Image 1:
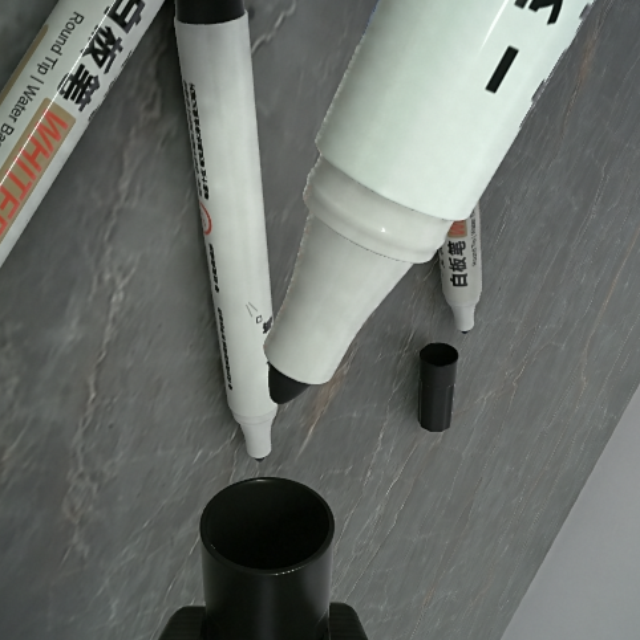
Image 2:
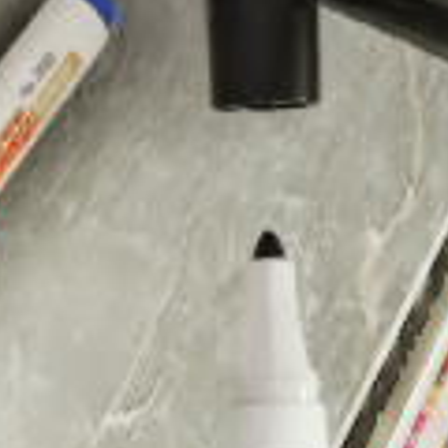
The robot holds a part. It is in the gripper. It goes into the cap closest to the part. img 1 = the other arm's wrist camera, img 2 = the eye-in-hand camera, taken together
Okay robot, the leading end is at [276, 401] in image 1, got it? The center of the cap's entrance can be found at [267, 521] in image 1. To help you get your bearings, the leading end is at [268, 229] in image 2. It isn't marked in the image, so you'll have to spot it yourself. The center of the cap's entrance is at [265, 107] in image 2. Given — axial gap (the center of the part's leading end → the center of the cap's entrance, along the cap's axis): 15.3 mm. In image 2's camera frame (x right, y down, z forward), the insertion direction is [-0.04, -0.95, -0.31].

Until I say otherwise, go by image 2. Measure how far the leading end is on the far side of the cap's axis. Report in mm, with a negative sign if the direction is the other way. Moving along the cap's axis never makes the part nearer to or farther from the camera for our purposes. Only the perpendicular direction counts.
-0.8
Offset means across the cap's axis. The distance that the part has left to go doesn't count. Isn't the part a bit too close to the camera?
Yes
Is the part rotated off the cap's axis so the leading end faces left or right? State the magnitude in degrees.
0 deg
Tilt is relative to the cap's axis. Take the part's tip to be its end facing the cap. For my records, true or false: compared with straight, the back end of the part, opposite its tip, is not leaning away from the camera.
True
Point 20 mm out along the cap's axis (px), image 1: [267, 360]
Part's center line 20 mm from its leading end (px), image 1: [371, 217]
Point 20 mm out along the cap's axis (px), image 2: [270, 264]
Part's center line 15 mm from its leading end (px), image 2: [271, 340]
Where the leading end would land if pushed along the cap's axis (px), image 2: [264, 107]
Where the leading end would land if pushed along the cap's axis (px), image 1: [275, 520]
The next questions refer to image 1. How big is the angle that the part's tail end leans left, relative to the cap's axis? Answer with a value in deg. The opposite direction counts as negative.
-23
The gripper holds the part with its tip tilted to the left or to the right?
The tip is tilted to the left.
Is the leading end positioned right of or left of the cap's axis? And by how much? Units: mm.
Right, 0.8 mm
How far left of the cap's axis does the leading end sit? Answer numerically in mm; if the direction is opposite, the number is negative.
-0.8
